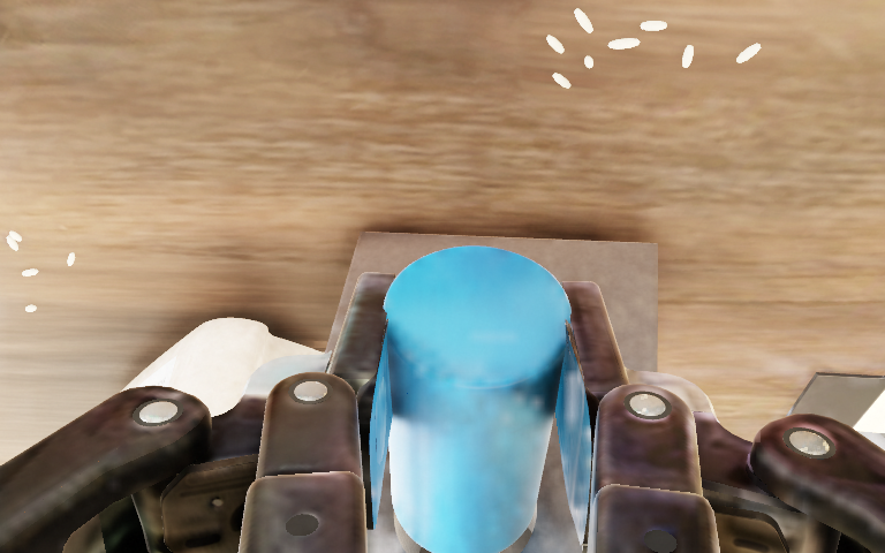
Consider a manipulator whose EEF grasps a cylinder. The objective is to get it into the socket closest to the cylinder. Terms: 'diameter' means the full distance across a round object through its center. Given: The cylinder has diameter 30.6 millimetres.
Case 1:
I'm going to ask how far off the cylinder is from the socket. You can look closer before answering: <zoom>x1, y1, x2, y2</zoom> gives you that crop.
<zoom>260, 153, 660, 553</zoom>
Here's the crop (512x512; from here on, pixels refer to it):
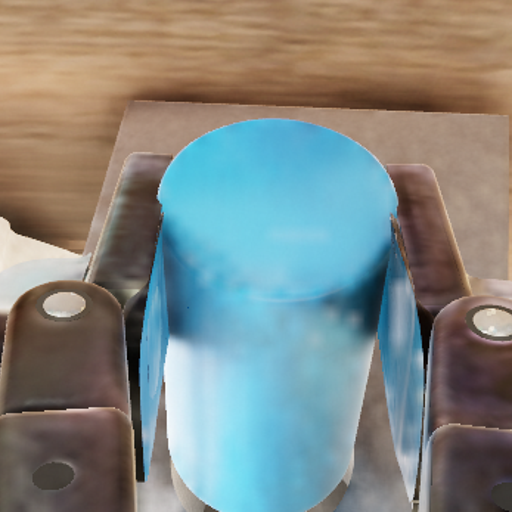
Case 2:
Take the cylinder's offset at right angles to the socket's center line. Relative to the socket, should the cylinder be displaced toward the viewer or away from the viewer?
Away from the viewer
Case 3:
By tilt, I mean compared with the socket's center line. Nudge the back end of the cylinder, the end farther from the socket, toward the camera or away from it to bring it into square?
Toward the camera
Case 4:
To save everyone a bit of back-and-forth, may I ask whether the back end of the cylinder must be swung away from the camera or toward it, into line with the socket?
Toward
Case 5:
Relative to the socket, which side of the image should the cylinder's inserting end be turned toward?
Right
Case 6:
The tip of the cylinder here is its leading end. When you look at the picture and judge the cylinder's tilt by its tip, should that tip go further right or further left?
The tip should go further right.
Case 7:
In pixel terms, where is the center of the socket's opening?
[261, 454]
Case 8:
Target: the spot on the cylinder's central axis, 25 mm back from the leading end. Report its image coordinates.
[267, 350]
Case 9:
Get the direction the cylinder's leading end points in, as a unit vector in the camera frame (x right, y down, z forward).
[-0.02, 0.69, 0.73]
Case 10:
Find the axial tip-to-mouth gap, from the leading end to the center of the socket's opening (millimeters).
12.1
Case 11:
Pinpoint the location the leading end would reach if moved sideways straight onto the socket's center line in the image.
[254, 424]
